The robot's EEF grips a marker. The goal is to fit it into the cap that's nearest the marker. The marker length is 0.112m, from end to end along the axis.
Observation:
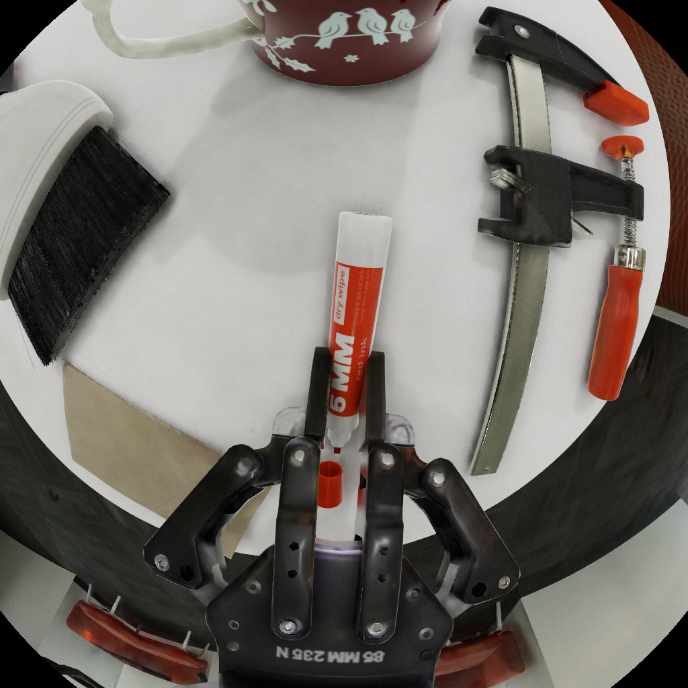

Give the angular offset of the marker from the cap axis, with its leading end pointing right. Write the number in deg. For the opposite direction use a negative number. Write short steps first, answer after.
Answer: Leading end at (336, 451)
50 mm back along its center line: (347, 370)
If it were straight, that would be at (344, 362)
The difference has a component of 3.3 px right
At about 2.37 px/mm, that's 3.3 / 2.37 = 1.4 mm
Its rear end leans asin(1.4 / 50) = 2° that way, so its leading end points left
Answer: -2

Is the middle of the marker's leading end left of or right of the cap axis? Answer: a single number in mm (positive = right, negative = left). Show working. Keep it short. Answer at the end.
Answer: Leading end at (336, 451), cap at (329, 469)
Gap along the axis ≈ 13.4 mm
Pushed straight in, it lands at (335, 469)
Its miss has a component of 6.3 px right
Scale that way ≈ 1.87 px/mm
Offset = 6.3 / 1.87 = 3.4 mm
Answer: 3.4

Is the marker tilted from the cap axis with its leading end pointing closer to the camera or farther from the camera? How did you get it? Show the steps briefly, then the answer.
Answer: Leading end at (336, 451)
50 mm back along its center line: (347, 370)
If it were straight, that would be at (344, 362)
The difference has a component of 6.4 px closer to the camera
At about 0.97 px/mm, that's 6.4 / 0.97 = 6.6 mm
Its rear end leans asin(6.6 / 50) = 8° that way, so its leading end points farther from the camera
Answer: farther
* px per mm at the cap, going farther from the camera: 1.3
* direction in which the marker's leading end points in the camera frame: [-0.10, 0.88, 0.46]
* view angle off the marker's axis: 42°
